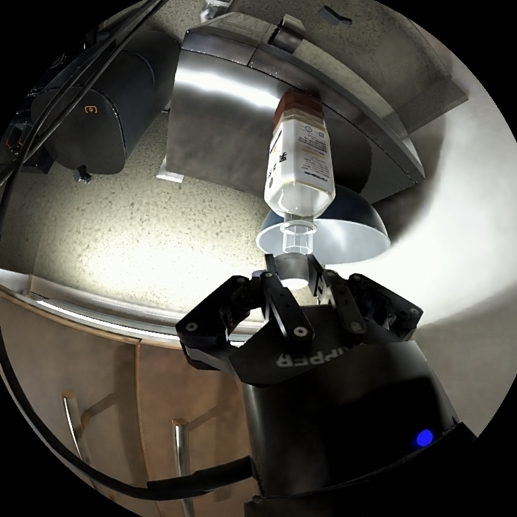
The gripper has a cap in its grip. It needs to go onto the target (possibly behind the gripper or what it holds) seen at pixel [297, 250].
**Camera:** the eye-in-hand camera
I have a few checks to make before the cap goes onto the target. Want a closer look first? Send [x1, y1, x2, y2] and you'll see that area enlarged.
[230, 220, 330, 320]
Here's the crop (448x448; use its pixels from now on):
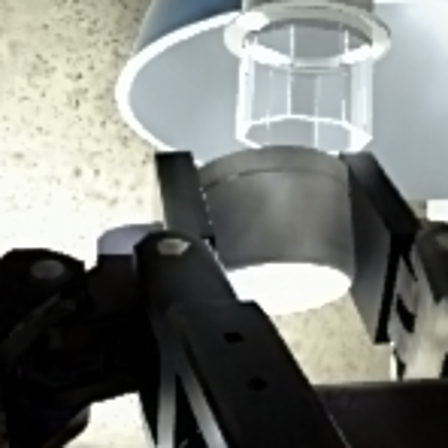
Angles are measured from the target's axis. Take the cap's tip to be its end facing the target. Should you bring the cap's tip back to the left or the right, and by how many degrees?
The right, 8.7°
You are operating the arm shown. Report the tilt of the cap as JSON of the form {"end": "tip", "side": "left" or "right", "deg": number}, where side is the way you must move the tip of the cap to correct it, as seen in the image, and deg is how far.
{"end": "tip", "side": "right", "deg": 8.7}
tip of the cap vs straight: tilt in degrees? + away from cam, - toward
+11.8°
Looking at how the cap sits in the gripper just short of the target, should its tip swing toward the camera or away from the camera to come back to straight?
Its tip should swing 11.8° toward the camera.
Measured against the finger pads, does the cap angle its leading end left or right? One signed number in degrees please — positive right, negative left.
0.4
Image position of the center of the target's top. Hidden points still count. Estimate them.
(302, 138)
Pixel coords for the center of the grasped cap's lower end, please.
(266, 183)
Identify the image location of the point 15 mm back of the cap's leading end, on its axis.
(273, 255)
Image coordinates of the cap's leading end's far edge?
(268, 216)
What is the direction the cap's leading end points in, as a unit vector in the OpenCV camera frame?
[-0.01, -0.89, 0.45]
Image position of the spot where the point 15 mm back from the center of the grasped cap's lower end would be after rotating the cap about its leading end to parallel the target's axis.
(261, 259)
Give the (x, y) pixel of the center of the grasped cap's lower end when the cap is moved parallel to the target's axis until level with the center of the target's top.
(269, 141)
